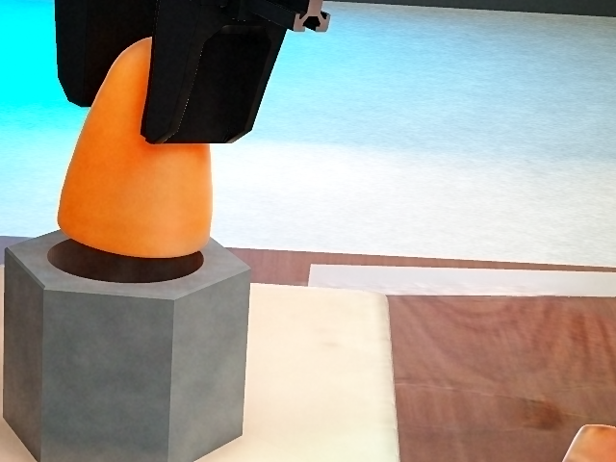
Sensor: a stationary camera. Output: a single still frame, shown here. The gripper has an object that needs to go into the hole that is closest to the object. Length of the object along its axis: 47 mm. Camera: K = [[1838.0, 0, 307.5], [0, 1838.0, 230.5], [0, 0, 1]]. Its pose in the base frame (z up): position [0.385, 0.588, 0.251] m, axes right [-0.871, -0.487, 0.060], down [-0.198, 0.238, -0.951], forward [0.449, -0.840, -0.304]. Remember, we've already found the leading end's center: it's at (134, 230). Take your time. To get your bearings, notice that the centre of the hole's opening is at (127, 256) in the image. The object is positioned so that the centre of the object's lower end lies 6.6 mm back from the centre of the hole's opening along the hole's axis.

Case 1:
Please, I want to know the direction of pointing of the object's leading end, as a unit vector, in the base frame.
[0.10, 0.02, -1.00]
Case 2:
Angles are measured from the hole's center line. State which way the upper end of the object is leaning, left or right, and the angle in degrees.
Right, 5 degrees
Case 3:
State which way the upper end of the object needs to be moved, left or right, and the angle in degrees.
Left, 5 degrees
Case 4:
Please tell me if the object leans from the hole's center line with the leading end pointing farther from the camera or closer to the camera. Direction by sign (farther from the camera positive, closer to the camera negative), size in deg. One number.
2
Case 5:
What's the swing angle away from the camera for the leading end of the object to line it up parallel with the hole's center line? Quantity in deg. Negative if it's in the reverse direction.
-2
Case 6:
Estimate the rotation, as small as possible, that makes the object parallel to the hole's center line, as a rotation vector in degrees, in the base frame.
[-1, 6, 0]
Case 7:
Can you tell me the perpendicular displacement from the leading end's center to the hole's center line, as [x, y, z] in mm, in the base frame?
[1.4, 0.4, 0.0]
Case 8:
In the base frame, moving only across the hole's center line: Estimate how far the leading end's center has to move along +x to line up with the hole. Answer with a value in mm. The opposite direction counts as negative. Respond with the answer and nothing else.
1.4
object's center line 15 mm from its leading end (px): (142, 170)
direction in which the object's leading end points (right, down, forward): [-0.15, 0.93, 0.33]
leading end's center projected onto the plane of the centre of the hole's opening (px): (133, 257)
